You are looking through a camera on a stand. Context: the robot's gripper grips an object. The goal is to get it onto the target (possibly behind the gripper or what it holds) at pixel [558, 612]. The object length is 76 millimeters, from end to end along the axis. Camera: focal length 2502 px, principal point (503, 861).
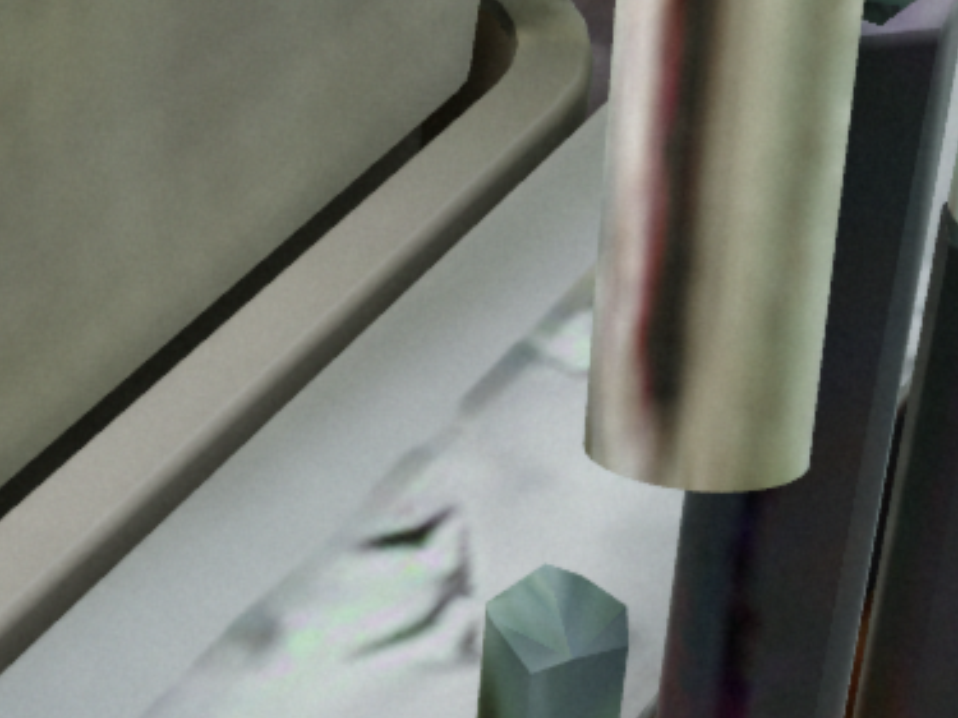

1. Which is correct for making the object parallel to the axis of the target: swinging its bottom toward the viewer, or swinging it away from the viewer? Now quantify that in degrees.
away, 21.8°

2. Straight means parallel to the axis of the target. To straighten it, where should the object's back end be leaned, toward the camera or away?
It should be leaned toward the camera.

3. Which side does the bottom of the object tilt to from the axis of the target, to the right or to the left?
right

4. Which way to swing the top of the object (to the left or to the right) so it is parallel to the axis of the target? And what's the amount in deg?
right, 2.3°

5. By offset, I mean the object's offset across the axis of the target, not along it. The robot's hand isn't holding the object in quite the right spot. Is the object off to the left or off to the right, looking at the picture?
It's off to the right.

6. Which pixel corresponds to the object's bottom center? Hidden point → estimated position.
(696, 453)

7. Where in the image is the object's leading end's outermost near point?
(691, 490)

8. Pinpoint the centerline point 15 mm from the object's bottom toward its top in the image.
(722, 176)

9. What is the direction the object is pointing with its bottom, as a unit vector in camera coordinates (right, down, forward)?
[-0.06, 0.88, 0.47]

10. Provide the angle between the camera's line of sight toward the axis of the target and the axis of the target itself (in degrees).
45.7°

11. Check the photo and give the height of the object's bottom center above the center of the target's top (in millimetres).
12.7 mm

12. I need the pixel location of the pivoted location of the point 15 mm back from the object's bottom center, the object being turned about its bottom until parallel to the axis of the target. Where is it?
(730, 224)

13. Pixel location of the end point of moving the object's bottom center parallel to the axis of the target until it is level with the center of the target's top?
(671, 618)

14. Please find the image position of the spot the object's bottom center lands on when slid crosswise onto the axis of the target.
(575, 445)
